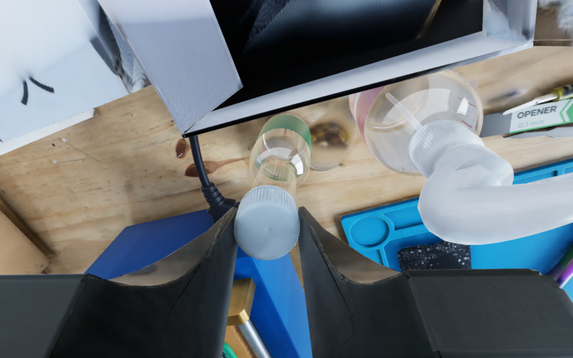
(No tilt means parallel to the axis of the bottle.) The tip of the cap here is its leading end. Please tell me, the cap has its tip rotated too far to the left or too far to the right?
Too far to the left.

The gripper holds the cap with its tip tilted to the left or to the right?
The tip is tilted to the left.

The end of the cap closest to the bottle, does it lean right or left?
It leans left.

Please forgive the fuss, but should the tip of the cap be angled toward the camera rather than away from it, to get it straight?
Yes

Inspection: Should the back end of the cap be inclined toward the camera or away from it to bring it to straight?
The back end should be inclined 15° away from the camera.

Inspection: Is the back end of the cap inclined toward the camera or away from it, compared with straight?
The back end is inclined 15° toward the camera.
